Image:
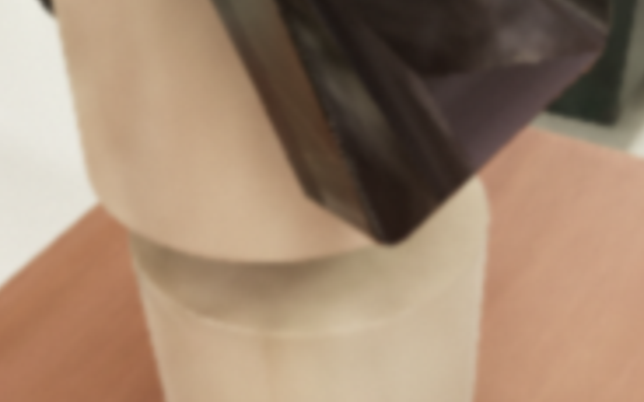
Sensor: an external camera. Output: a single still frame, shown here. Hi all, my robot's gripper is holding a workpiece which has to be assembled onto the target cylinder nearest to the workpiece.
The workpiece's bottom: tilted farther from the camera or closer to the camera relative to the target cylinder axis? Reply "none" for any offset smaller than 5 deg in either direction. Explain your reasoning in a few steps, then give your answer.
If it were straight, the workpiece would be seen about 55° from end-on
It's seen about 57° from end-on
Its top leans 57 - 55 = 2° farther from the camera, so its bottom points closer to the camera
=> none

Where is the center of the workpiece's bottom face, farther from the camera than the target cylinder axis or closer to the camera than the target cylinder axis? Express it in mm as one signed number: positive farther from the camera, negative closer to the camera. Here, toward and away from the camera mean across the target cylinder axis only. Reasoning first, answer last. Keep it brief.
Bottom at x=274, y=149, target cylinder at x=306, y=206
Gap along the axis ≈ 4.3 mm
Pushed straight on, it lands at x=279, y=194
Its miss has a component of 14.5 px farther from the camera
Scale that way ≈ 7.67 px/mm
Offset = 14.5 / 7.67 = 1.9 mm
=> 1.9

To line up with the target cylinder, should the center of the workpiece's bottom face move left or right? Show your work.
Bottom at x=274, y=149, target cylinder at x=306, y=206
Gap along the axis ≈ 4.3 mm
Pushed straight on, it lands at x=279, y=194
Its miss has a component of 25.9 px left
Scale that way ≈ 12.43 px/mm
Offset = 25.9 / 12.43 = 2.1 mm
=> right

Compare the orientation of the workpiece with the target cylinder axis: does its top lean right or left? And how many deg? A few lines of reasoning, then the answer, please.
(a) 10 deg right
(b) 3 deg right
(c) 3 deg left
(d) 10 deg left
Bottom at x=274, y=149
10 mm back along its center line: x=267, y=29
If it were straight, that would be at x=260, y=32
The difference has a component of 7.0 px right
At about 14.07 px/mm, that's 7.0 / 14.07 = 0.5 mm
Its top leans asin(0.5 / 10) = 3° that way, so its bottom points left
=> b

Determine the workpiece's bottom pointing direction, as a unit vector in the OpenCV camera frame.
[0.02, 0.71, 0.70]
